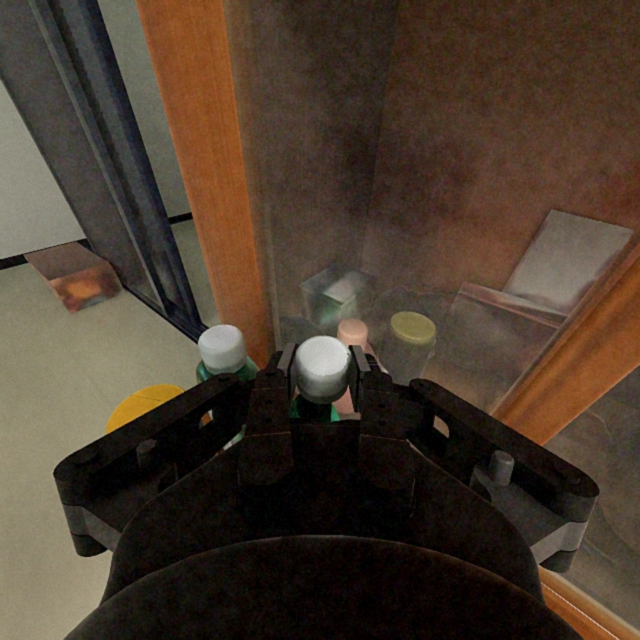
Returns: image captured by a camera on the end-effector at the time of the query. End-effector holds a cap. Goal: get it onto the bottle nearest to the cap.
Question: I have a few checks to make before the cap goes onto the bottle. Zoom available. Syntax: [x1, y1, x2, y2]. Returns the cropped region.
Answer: [260, 340, 380, 460]
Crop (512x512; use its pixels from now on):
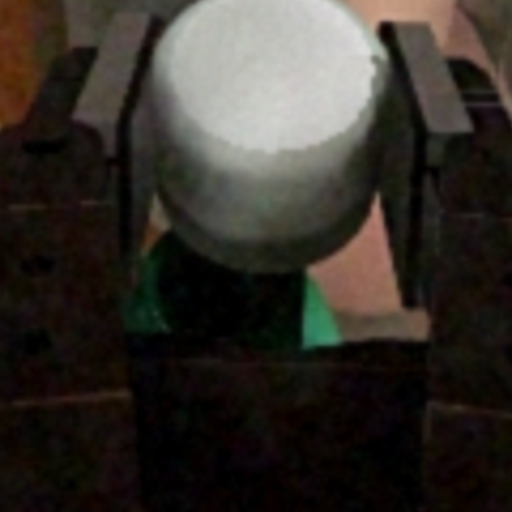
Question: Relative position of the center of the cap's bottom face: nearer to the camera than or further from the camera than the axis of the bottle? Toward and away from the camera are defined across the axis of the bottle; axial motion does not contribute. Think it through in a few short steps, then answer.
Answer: Lower end at [266, 168], bottle at [224, 276]
Gap along the axis ≈ 7.7 mm
Pushed straight on, it lands at [264, 202]
Its miss has a component of 75.8 px further from the camera
Scale that way ≈ 6.17 px/mm
Offset = 75.8 / 6.17 = 12.3 mm
Answer: further
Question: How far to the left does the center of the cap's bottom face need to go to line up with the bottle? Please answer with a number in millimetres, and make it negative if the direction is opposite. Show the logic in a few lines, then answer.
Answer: Lower end at [266, 168], bottle at [224, 276]
Gap along the axis ≈ 7.7 mm
Pushed straight on, it lands at [264, 202]
Its miss has a component of 36.0 px to the right
Scale that way ≈ 7.21 px/mm
Offset = 36.0 / 7.21 = 5.0 mm
Answer: 5.0
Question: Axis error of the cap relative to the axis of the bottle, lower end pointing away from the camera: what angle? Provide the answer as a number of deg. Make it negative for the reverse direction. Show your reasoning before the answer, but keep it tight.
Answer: Lower end at [266, 168]
20 mm back along its center line: [271, 83]
If it were straight, that would be at [272, 69]
The difference has a component of 13.0 px nearer to the camera
At about 5.87 px/mm, that's 13.0 / 5.87 = 2.2 mm
Its top leans asin(2.2 / 20) = 6° that way, so its lower end points further from the camera
Answer: 6
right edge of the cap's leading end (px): [378, 173]
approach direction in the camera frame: [-0.03, 0.77, 0.63]
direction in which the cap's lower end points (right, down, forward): [-0.03, 0.70, 0.71]
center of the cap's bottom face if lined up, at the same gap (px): [225, 243]
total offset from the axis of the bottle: 13.3 mm
